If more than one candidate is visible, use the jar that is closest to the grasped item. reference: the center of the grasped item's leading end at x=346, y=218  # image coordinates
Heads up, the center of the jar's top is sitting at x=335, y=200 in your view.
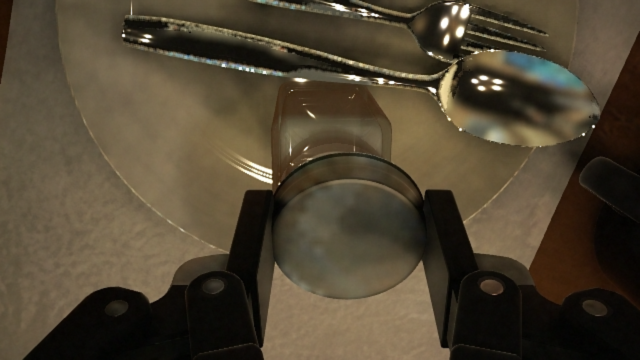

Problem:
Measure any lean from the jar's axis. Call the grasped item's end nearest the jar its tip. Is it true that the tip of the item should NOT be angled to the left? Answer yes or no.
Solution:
no
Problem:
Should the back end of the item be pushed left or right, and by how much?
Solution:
Right, 5°
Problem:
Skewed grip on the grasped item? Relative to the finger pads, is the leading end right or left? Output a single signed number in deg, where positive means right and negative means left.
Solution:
-1
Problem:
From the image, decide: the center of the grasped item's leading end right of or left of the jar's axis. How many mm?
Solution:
right, 2 mm
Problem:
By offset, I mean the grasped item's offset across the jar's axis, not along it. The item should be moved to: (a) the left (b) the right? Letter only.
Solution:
a
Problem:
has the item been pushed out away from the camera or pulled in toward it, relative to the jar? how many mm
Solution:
pulled in toward the camera, 2 mm
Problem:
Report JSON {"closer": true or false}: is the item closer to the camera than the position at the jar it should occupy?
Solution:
{"closer": true}
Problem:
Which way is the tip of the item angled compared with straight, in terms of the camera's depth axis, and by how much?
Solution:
Toward the camera, 15°
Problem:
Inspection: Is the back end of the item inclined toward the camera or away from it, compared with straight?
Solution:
The back end is inclined 15° away from the camera.
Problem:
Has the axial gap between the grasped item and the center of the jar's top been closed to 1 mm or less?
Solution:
no
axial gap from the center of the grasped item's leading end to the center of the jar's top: 21 mm
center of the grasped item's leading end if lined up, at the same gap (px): x=339, y=225
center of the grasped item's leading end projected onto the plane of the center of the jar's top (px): x=342, y=193
